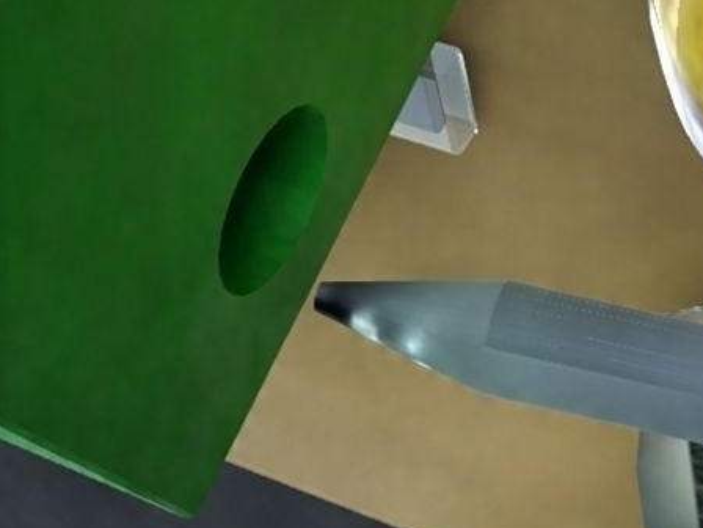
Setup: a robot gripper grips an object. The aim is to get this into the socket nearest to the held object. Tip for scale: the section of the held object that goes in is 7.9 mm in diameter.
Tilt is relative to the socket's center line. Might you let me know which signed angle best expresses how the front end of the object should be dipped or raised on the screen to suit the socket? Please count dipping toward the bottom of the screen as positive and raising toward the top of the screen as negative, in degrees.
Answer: -10°

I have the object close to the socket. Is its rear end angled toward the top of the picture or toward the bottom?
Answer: Top

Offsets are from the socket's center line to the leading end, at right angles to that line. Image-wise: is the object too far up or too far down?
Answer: Too far down

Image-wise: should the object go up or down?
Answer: Up

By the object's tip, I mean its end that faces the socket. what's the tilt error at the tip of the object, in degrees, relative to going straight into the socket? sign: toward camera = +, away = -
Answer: +6°

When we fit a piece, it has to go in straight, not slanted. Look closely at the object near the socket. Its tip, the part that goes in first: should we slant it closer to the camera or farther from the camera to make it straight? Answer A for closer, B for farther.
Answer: B
